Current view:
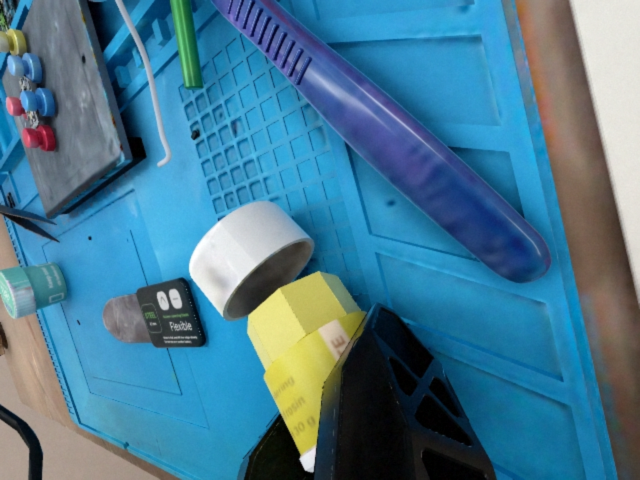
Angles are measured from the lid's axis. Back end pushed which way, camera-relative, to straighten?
Away from the camera.
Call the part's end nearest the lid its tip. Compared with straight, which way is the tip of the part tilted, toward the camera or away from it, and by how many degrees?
Away from the camera, 7°
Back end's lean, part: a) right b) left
b
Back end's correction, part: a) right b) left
a
